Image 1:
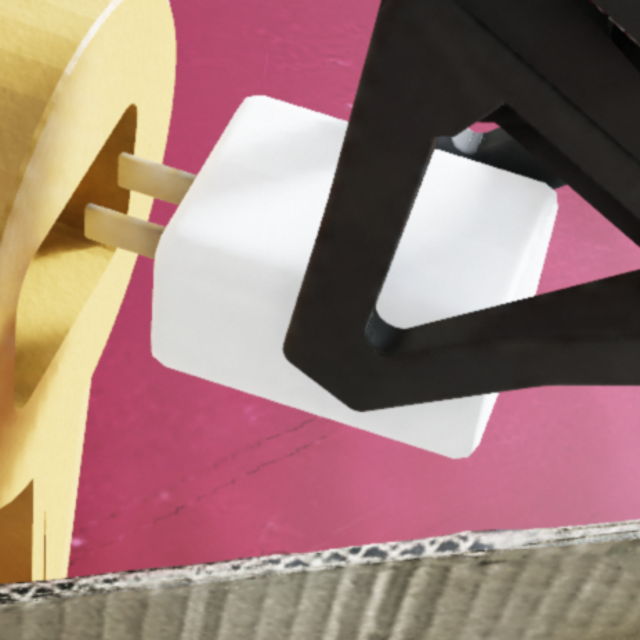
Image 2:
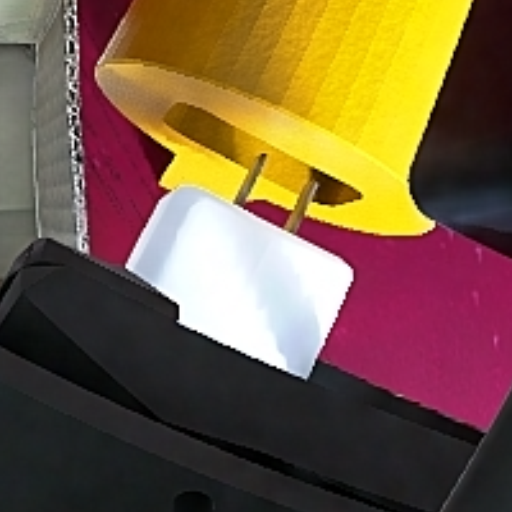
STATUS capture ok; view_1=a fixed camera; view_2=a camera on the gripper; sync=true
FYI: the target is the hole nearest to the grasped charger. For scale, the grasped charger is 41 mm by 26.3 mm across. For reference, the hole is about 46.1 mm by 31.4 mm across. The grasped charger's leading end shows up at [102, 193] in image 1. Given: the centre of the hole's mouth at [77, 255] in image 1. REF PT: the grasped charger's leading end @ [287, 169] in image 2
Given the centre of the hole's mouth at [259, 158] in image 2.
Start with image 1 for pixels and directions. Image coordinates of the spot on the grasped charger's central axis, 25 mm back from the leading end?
[261, 244]
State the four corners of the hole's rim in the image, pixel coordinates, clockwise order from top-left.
[140, 85], [126, 234], [12, 428], [17, 280]
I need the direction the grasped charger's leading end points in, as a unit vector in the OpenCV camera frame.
[-0.95, -0.31, 0.06]
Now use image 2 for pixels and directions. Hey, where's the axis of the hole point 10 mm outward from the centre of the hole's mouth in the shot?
[240, 197]
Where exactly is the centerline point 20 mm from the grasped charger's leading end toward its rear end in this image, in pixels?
[248, 250]
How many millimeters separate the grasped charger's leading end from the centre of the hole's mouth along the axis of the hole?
2 mm
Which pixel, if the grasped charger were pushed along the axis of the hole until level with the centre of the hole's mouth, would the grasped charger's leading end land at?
[289, 163]
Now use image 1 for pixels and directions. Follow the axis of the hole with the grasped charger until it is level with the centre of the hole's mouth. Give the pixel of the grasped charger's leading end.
[92, 190]
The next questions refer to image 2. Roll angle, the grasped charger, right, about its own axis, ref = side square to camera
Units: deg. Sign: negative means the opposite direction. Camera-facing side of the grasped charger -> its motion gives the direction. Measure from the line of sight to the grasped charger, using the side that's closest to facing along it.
13
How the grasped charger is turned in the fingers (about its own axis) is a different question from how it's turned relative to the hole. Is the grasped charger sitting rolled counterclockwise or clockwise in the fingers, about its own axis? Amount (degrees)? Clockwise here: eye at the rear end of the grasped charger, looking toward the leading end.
2 deg counterclockwise
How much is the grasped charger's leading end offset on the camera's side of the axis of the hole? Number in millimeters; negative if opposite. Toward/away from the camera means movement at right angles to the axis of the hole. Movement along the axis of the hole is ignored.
8
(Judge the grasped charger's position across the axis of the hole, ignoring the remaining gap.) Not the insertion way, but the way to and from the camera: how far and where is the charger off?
8 mm too close to the camera
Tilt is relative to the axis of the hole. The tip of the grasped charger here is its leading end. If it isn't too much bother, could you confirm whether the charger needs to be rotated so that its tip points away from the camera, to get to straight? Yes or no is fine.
No
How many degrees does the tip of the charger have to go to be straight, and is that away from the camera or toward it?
3°, toward the camera
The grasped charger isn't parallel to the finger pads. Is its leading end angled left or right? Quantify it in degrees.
1 deg right
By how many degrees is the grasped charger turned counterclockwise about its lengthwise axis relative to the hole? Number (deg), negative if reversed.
-1
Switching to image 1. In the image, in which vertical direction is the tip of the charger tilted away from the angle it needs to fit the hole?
Down
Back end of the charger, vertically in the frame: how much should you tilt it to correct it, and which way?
2°, down
